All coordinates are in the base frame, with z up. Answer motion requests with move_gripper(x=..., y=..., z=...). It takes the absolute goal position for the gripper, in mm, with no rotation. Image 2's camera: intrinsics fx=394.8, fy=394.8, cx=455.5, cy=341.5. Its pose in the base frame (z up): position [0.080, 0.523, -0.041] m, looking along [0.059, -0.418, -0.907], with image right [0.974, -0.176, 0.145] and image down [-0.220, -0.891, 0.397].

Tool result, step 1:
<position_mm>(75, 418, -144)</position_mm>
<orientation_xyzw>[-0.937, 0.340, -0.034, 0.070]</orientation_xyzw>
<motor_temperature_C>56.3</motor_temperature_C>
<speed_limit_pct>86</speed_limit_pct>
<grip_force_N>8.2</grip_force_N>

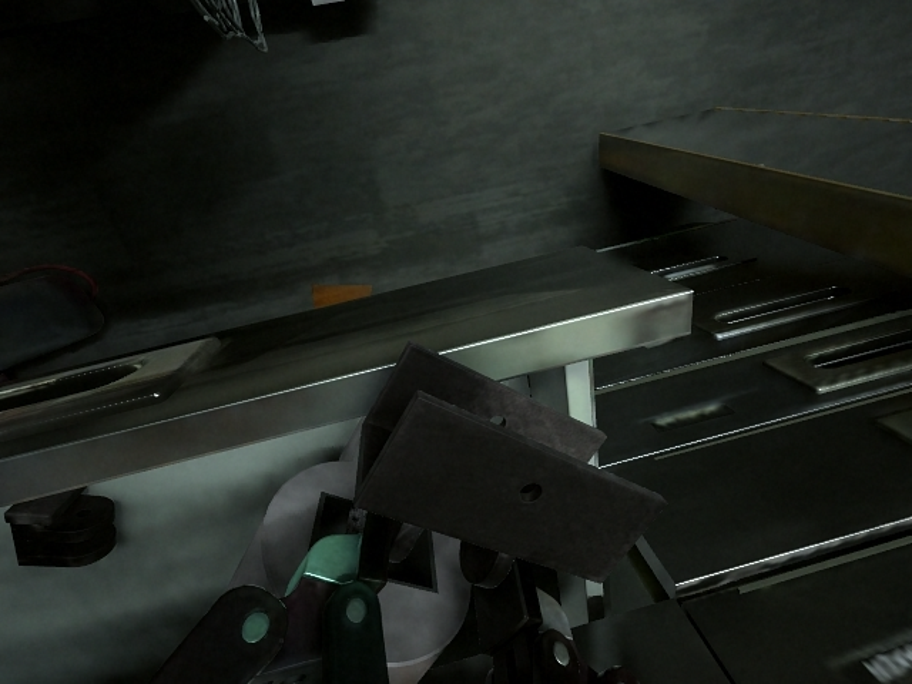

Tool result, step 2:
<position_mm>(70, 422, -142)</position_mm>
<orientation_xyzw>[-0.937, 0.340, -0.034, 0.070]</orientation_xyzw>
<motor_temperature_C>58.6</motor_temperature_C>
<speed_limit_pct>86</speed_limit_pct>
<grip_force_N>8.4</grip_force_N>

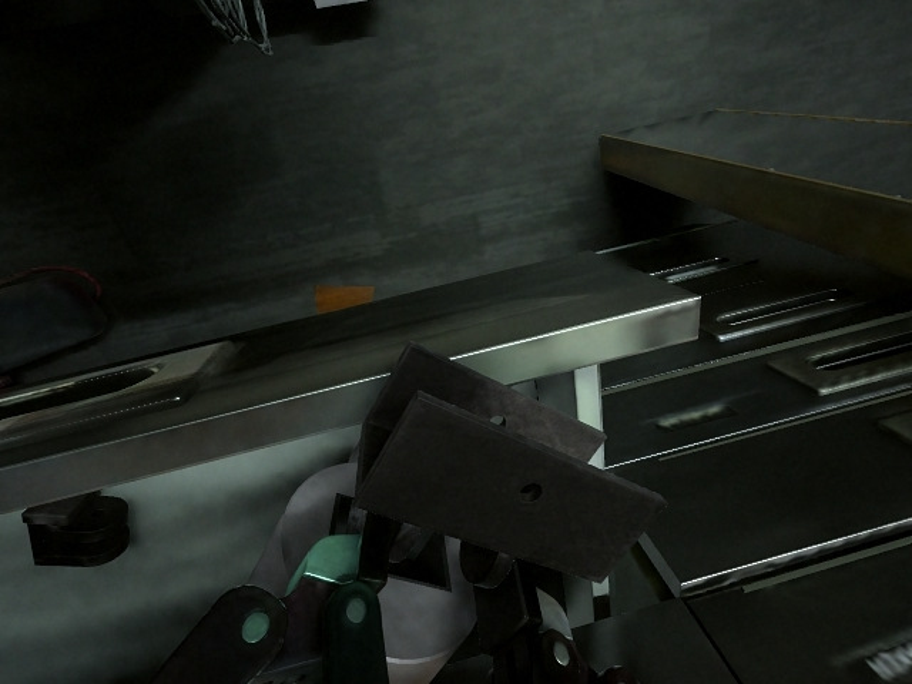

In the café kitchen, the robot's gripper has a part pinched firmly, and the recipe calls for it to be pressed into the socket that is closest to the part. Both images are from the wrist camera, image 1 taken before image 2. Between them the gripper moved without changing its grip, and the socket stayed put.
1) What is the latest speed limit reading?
86%
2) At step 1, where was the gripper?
(75, 418, -144)
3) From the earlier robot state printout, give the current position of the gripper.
(70, 422, -142)
